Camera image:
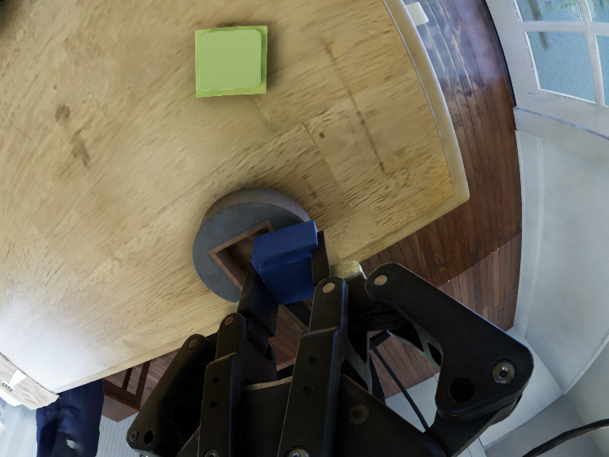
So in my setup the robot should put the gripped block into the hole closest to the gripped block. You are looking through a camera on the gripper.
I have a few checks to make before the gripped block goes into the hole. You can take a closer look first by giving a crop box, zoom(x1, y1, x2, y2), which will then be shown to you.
zoom(130, 110, 390, 370)
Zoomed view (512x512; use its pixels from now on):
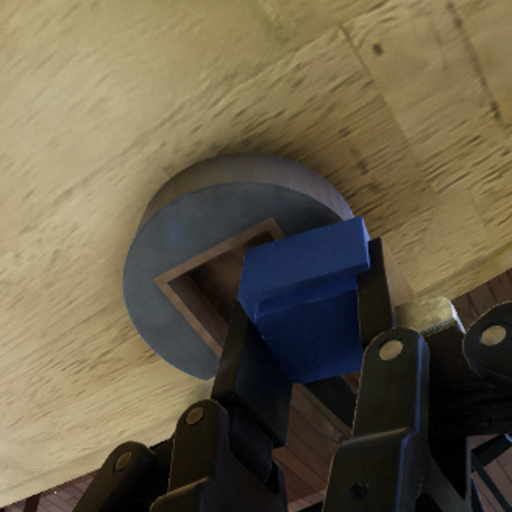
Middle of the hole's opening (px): (247, 299)
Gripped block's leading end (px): (322, 278)
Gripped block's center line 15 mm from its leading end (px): (322, 316)
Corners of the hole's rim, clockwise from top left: (166, 282), (267, 229), (325, 314), (230, 358)
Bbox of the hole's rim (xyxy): [166, 229, 325, 358]
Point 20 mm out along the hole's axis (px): (246, 345)
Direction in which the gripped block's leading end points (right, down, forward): [-0.04, -0.57, 0.82]
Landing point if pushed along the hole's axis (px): (320, 267)
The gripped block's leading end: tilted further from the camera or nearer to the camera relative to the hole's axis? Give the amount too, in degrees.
Nearer, 5 deg
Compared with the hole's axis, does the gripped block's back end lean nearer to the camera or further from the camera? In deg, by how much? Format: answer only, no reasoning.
Further, 5 deg
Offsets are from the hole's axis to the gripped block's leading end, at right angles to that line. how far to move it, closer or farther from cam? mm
farther, 9 mm
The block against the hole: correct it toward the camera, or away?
away
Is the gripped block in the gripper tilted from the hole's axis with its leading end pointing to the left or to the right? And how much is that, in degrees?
Right, 5 deg
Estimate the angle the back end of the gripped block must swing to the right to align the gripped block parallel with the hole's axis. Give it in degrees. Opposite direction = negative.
+5
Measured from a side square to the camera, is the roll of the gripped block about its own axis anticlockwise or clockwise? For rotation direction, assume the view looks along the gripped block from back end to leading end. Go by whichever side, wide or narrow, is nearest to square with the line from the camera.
Anticlockwise
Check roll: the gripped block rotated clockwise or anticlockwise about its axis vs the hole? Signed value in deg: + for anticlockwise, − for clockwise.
-8
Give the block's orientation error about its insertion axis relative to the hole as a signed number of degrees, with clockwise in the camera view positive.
8°
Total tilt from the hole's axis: 7 deg
